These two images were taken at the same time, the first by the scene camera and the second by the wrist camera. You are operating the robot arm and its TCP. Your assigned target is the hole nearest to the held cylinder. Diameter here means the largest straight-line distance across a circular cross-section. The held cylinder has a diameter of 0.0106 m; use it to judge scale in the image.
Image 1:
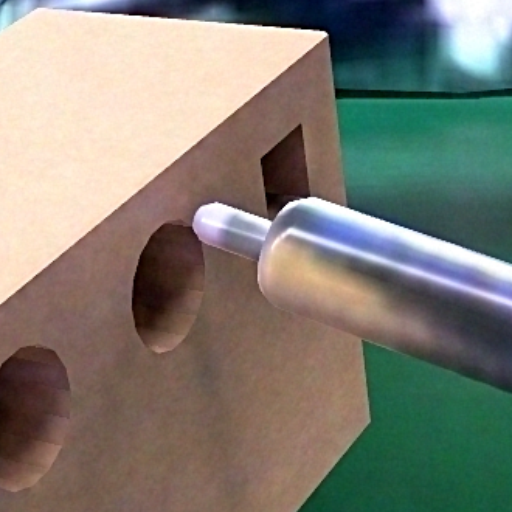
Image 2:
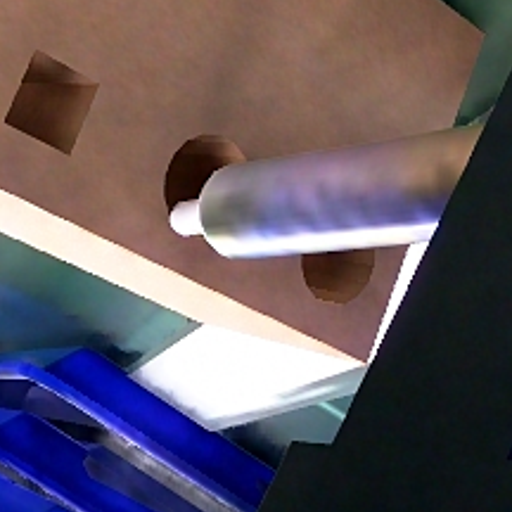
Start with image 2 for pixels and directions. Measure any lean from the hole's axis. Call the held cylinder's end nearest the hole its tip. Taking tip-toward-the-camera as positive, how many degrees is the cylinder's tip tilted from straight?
4 degrees
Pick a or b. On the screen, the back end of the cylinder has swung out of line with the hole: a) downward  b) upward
b
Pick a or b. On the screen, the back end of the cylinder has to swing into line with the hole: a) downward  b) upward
a
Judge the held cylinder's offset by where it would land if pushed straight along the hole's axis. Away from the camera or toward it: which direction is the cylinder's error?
Toward the camera.
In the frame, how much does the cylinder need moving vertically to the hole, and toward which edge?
4.4 mm, toward the top edge
